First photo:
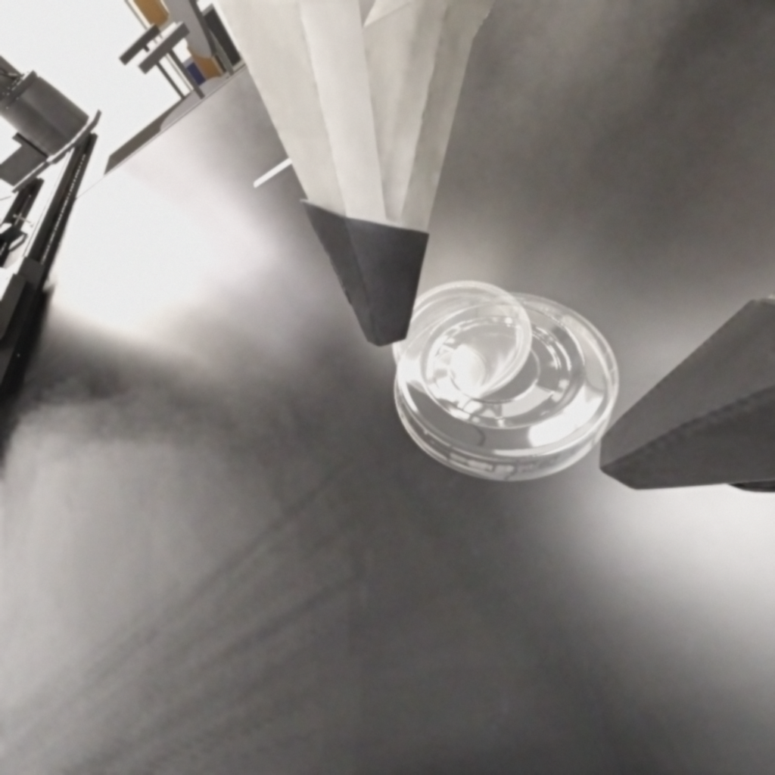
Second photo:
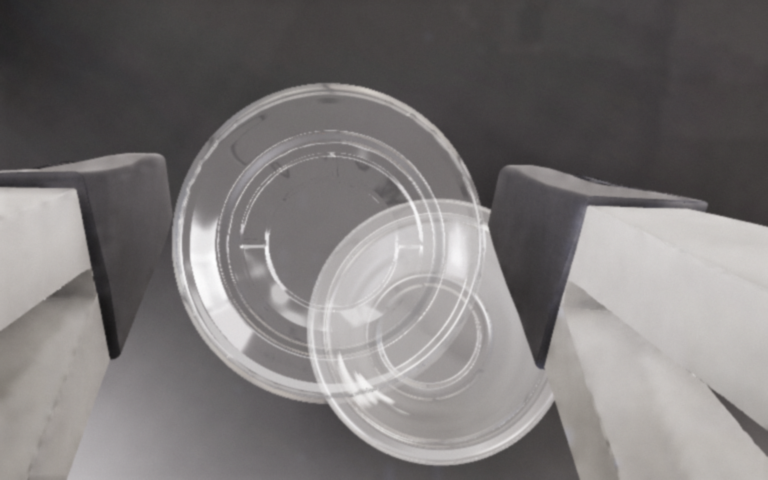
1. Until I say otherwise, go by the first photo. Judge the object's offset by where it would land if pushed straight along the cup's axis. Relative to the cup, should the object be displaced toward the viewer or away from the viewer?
Away from the viewer
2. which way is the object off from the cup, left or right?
right
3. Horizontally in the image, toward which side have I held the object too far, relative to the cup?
The right.
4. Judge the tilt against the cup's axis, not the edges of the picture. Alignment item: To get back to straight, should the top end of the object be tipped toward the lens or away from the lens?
The top end should be tipped 11° toward the lens.
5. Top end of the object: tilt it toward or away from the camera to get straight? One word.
toward
